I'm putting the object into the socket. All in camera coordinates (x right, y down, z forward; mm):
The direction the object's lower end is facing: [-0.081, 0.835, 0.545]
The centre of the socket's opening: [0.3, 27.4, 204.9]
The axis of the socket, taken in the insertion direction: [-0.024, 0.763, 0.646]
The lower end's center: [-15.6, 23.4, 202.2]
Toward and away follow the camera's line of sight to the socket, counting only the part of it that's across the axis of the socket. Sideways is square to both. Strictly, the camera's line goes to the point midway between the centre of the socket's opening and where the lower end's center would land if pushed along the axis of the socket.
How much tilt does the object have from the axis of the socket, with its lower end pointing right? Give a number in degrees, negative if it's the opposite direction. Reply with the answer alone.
-3
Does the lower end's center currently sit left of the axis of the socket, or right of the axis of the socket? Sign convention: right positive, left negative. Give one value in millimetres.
-16.0
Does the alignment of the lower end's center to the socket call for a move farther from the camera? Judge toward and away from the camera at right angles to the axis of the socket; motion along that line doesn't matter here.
No
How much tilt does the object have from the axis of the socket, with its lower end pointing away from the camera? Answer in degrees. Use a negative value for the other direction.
-7
